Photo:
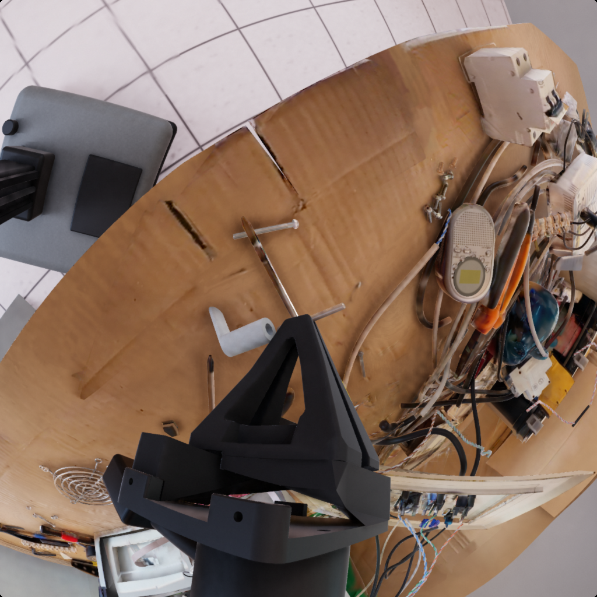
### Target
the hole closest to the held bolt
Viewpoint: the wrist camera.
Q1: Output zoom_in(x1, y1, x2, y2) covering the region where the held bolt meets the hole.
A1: zoom_in(250, 270, 350, 370)
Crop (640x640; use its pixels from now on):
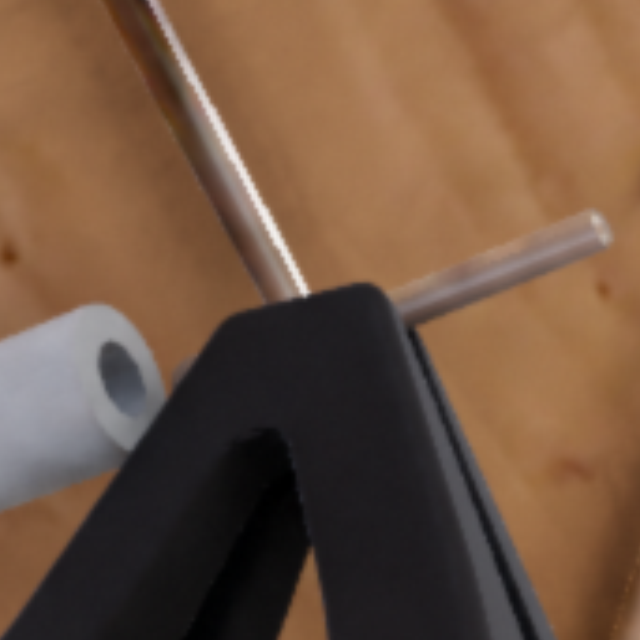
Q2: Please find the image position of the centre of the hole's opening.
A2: (122, 379)
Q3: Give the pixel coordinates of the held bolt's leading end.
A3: (180, 397)
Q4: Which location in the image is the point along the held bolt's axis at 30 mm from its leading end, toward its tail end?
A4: (512, 261)
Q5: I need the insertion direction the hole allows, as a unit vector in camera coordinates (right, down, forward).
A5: [-0.86, 0.37, 0.36]
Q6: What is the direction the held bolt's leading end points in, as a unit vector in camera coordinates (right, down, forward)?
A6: [-0.87, 0.39, 0.30]
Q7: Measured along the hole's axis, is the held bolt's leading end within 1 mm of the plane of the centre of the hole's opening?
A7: Yes
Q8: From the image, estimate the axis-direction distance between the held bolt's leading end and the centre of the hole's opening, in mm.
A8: 0.3 mm
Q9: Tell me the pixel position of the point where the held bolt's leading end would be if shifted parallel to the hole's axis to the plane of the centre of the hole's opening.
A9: (178, 398)
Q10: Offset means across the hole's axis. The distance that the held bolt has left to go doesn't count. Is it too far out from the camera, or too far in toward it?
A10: Too far out from the camera, 7.7 mm.
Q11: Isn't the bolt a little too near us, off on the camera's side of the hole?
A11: No
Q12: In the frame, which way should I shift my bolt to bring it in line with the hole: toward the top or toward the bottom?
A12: top
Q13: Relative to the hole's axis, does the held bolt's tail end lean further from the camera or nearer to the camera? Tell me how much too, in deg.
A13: Further, 3.5 degrees
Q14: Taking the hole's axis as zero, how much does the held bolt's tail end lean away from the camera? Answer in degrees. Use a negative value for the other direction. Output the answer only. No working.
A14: 3.5
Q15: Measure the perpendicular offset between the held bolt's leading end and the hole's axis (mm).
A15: 8.3 mm
